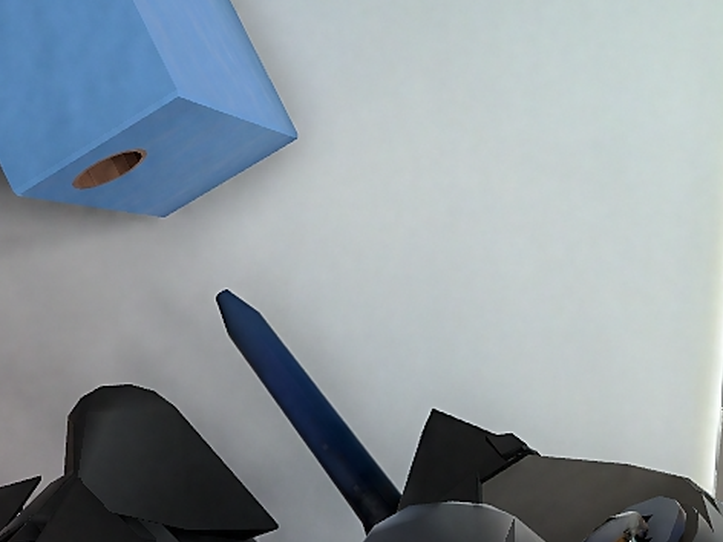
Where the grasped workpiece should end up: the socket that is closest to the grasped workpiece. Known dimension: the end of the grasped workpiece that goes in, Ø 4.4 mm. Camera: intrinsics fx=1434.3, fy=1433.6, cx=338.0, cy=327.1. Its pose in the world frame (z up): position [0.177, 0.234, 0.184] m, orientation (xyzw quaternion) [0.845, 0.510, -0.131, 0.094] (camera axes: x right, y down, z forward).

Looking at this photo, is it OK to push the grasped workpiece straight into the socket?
Not yet. Swing the grasped workpiece's rear end 10° to the left and 10° further from the camera, pivoting on its leading end. Move the grasped workpiece 4.6 mm to the left. Then guide it straight in.
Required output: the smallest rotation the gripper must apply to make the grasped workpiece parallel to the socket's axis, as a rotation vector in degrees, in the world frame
[0, 6, -13]
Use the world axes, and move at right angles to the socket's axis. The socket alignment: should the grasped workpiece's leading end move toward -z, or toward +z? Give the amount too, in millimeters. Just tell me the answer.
1.5 mm +z
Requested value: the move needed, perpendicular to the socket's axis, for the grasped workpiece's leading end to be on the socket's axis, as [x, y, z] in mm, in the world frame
[0.0, -4.3, 1.5]
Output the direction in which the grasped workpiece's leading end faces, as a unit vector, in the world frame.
[-0.97, -0.22, -0.10]
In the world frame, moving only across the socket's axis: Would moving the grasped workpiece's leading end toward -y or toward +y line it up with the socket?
-y
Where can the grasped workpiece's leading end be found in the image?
[221, 294]
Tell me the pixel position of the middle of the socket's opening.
[109, 169]
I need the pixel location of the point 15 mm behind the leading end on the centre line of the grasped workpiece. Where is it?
[308, 410]
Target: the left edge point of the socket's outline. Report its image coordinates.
[77, 184]
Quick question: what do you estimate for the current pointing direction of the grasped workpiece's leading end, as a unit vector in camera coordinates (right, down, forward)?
[-0.59, -0.76, 0.29]
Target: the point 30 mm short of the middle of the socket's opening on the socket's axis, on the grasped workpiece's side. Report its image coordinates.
[238, 433]
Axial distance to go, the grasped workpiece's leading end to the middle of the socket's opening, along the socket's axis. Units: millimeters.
16.7 mm
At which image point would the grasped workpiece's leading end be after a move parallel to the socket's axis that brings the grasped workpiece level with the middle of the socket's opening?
[150, 149]
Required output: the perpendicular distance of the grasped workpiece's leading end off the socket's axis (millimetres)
4.6
